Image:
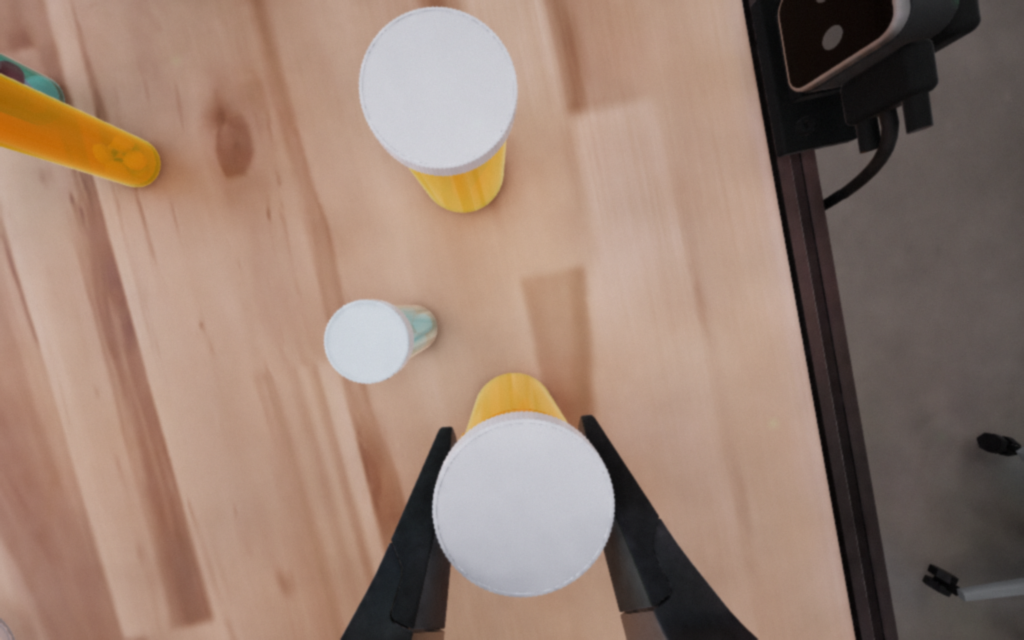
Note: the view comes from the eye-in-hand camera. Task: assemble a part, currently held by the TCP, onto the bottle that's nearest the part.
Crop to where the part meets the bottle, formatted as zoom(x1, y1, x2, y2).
zoom(360, 320, 670, 630)
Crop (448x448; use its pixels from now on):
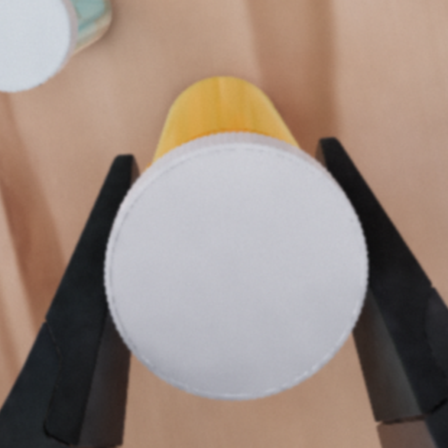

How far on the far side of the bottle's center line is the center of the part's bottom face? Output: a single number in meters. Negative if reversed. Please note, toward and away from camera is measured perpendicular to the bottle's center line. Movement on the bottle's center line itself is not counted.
-0.0019

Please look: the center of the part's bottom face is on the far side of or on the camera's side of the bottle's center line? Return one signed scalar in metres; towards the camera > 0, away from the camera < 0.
0.0019

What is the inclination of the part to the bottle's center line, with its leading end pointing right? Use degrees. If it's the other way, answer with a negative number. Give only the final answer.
0

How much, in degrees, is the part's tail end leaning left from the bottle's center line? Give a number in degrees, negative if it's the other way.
0
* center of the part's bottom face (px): (235, 254)
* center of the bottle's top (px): (233, 224)
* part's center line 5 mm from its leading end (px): (237, 269)
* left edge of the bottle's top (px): (136, 237)
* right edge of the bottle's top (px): (330, 211)
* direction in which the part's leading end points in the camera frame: [-0.04, -0.04, 1.00]
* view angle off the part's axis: 29 degrees
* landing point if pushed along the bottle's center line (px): (230, 216)
